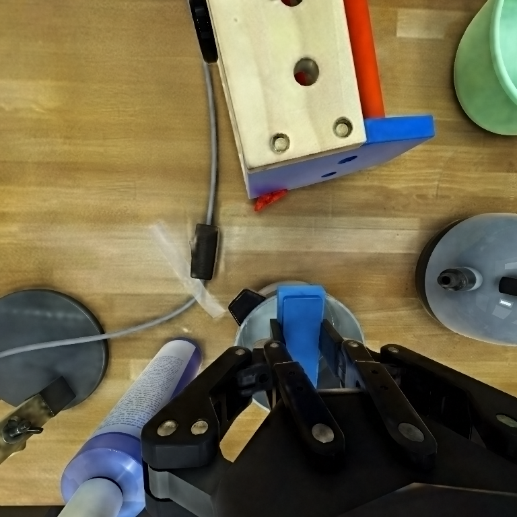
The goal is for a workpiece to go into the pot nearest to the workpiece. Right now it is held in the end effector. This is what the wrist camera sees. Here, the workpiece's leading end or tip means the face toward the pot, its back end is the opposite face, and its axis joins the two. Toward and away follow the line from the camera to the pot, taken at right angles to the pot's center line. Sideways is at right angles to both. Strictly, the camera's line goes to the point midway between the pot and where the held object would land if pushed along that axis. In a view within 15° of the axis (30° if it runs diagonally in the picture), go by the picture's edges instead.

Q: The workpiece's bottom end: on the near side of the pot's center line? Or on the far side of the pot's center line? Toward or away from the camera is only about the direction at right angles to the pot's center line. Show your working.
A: Leading end at [296, 341], pot at [299, 356]
Gap along the axis ≈ 28.7 mm
Pushed straight in, it lands at [290, 326]
Its miss has a component of 31.4 px to the near side
Scale that way ≈ 1.03 px/mm
Offset = 31.4 / 1.03 = 30.5 mm
So: near side
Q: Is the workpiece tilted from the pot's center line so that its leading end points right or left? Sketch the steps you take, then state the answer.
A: Leading end at [296, 341]
10 mm back along its center line: [298, 350]
If it were straight, that would be at [299, 348]
The difference has a component of 1.0 px left
At about 1.36 px/mm, that's 1.0 / 1.36 = 0.7 mm
Its back end leans asin(0.7 / 10) = 4° that way, so its leading end points right
So: right
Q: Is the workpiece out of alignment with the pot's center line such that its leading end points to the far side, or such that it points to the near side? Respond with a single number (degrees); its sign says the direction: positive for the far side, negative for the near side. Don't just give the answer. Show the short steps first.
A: If it were straight, the workpiece would be seen about 29° from end-on
It's seen about 40° from end-on
Its back end leans 40 - 29 = 11° to the far side, so its leading end points to the near side
So: -11
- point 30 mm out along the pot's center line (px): [307, 377]
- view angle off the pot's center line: 32°
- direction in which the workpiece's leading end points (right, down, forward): [-0.02, -0.30, 0.95]
